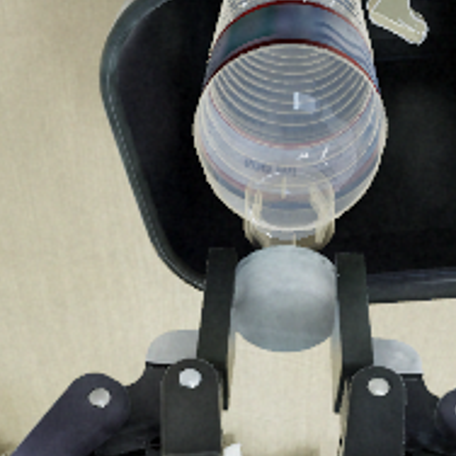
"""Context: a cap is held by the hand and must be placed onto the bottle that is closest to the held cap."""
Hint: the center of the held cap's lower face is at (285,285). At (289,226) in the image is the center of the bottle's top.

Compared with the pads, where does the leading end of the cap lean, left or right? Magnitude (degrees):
0°

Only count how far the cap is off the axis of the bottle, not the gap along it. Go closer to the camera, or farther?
Closer.

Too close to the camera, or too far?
Too far.

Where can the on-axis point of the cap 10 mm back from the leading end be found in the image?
(285,314)

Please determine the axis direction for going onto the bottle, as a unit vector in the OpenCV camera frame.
[-0.03, -0.74, 0.67]

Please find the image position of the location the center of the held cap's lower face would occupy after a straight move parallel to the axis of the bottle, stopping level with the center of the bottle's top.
(286,237)
